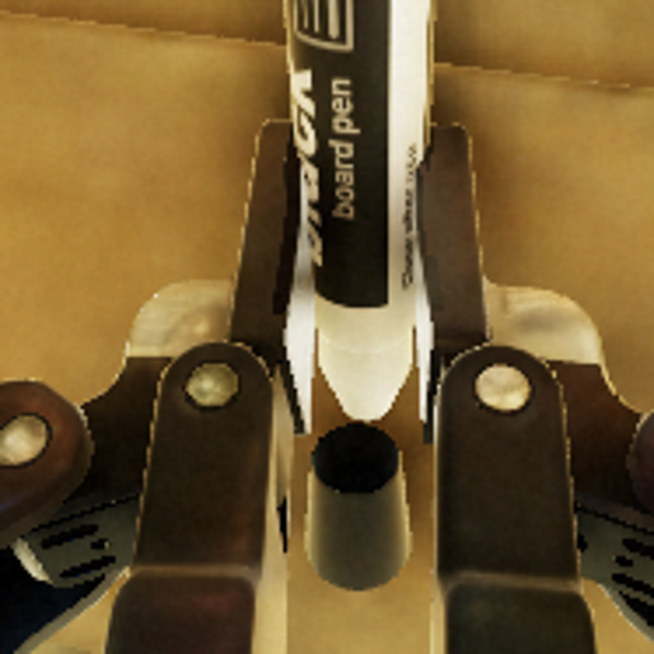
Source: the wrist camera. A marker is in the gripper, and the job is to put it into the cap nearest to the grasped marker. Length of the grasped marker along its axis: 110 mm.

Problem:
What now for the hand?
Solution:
Move the marker 2.1 mm left and 1.1 mm towards the camera. Then guide it straight in.

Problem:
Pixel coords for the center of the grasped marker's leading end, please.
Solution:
(366, 400)

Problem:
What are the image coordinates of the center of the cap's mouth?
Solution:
(355, 458)

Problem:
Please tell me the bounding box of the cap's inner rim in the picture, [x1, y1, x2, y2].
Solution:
[312, 425, 399, 495]

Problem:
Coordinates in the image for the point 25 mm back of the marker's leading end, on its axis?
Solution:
(364, 285)

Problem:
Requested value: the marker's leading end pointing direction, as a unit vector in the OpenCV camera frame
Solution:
[0.03, 0.82, 0.58]

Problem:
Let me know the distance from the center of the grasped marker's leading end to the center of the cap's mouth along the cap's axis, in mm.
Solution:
12.8

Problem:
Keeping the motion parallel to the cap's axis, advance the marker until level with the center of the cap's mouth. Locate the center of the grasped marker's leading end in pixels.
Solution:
(367, 453)
